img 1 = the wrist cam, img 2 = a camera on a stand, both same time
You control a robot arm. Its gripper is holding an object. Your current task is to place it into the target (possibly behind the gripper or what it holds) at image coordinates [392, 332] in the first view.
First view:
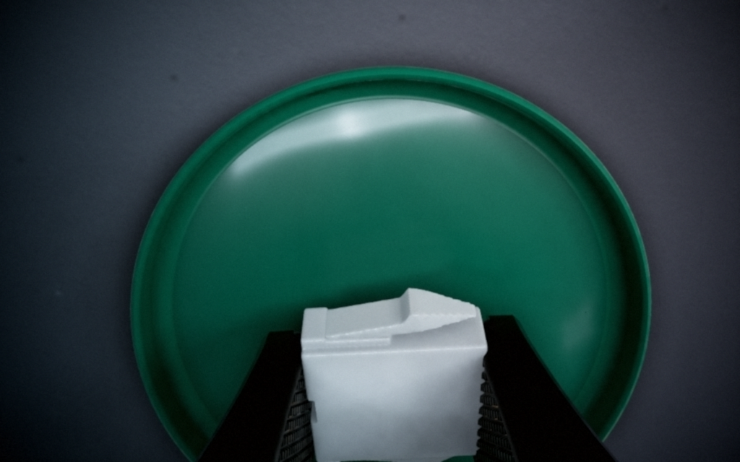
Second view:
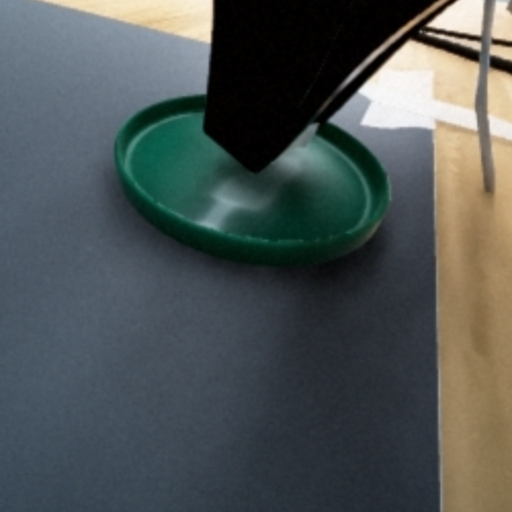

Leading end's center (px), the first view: (395, 365)
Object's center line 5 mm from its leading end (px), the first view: (396, 387)
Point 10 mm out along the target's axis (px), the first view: (394, 361)
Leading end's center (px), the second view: (258, 124)
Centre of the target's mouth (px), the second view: (250, 146)
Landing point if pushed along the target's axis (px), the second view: (253, 148)
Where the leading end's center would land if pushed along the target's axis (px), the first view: (392, 339)
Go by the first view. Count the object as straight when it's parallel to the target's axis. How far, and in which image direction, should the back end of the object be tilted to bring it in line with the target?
2° to the right
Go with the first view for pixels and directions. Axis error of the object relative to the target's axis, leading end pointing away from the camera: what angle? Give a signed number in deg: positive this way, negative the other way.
-14
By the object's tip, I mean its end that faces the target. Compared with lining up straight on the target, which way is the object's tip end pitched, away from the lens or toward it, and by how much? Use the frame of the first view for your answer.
Toward the lens, 14°
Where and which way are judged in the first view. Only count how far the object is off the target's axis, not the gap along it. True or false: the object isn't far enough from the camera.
False
